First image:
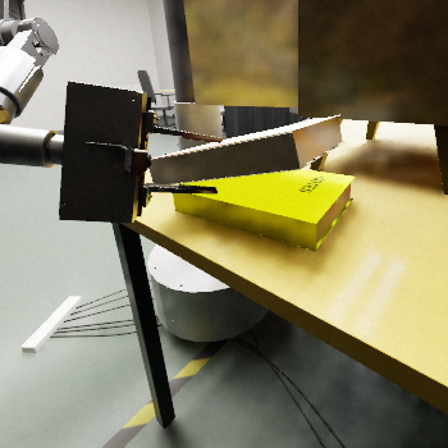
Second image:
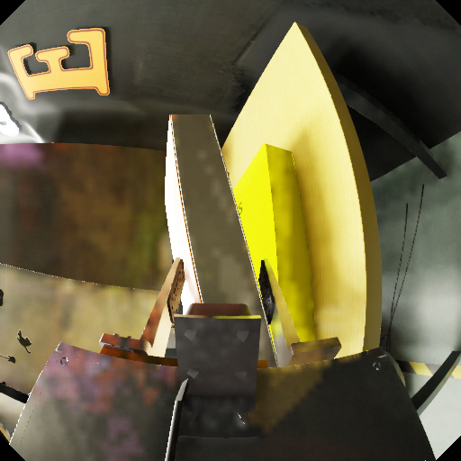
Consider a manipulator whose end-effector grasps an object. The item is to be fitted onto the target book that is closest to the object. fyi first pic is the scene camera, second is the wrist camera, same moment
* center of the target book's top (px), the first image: (264, 182)
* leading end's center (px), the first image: (250, 164)
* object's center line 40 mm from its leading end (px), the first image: (244, 137)
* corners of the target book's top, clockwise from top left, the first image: (171, 188), (236, 159), (355, 176), (316, 222)
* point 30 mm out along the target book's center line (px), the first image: (264, 164)
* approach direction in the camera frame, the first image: [0.04, 0.95, 0.32]
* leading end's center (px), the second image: (216, 256)
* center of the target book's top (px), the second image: (240, 260)
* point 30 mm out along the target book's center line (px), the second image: (217, 258)
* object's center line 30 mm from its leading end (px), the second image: (189, 260)
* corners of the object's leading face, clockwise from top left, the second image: (211, 114), (284, 387), (223, 350), (189, 198)
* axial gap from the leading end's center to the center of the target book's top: 38.2 mm
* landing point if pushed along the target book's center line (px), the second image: (249, 258)
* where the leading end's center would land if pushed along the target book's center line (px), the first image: (252, 187)
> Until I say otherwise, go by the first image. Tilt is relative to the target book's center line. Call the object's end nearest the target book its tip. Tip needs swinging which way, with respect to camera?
Away from the camera.
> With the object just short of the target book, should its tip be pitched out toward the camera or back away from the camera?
Back away from the camera
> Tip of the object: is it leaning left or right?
Right.
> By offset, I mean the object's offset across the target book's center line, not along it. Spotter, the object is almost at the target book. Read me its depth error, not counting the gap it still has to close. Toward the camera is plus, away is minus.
+22.3 mm
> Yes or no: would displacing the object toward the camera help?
No
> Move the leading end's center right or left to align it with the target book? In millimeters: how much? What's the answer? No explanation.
right, 20.3 mm
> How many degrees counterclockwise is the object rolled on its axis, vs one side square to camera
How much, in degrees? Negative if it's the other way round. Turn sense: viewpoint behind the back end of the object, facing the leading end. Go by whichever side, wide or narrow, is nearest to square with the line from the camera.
-36
